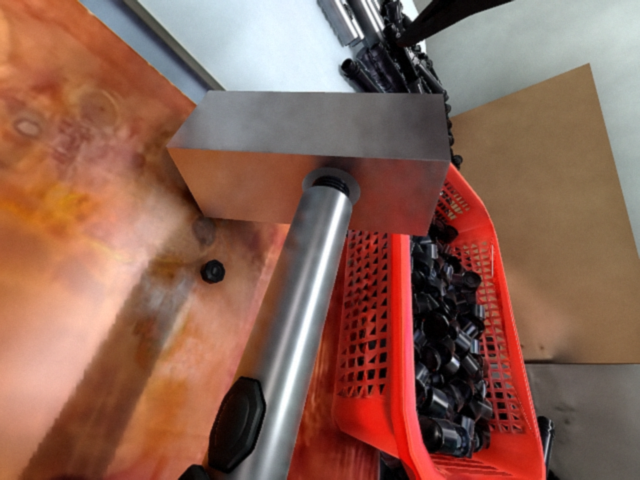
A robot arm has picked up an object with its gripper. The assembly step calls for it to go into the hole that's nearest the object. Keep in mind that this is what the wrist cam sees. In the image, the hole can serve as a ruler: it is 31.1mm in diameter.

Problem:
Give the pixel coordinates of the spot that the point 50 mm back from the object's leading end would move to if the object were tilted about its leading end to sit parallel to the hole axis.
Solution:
(313, 271)
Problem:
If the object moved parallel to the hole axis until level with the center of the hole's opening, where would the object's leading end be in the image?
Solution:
(332, 183)
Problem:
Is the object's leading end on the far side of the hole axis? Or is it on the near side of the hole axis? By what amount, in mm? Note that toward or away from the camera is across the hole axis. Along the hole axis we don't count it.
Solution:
Near side, 5.1 mm
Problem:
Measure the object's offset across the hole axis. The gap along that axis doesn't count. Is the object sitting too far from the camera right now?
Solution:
No
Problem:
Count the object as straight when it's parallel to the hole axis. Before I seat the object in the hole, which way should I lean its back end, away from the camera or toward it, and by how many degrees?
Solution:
Toward the camera, by 3.9 degrees.
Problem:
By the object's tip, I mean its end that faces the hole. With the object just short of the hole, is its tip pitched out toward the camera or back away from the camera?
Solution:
Out toward the camera
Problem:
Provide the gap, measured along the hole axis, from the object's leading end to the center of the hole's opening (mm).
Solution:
3.0 mm
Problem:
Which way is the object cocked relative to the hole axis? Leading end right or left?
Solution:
Right
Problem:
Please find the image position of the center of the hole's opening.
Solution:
(330, 190)
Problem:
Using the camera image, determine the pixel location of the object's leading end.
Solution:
(331, 187)
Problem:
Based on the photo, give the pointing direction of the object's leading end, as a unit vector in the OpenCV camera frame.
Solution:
[0.24, -0.81, 0.53]
